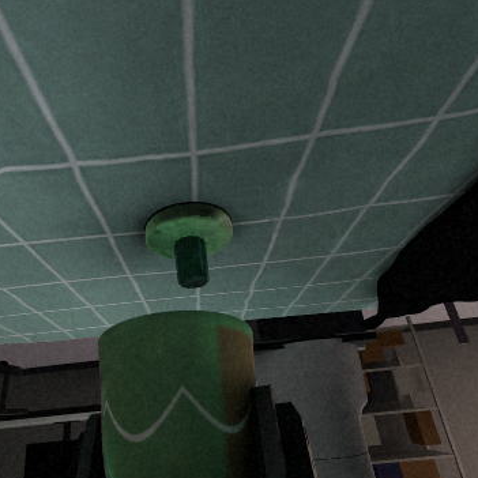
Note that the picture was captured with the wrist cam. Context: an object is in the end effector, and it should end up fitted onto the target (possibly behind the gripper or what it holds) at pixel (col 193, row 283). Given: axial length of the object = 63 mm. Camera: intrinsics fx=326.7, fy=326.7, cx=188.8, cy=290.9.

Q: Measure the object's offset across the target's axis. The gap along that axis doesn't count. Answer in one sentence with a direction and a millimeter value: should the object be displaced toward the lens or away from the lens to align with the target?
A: It should be displaced 2.6 mm toward the lens.

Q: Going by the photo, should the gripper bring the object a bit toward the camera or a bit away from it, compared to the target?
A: A bit toward the camera, 2.6 mm.

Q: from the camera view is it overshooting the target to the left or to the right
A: to the left

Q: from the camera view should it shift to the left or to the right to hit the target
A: to the right

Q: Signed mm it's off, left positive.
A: 9.3 mm

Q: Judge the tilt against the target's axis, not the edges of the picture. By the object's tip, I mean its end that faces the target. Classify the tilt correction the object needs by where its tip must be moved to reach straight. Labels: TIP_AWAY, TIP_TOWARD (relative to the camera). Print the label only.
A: TIP_TOWARD

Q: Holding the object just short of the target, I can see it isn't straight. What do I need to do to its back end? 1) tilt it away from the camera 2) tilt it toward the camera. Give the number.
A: 1
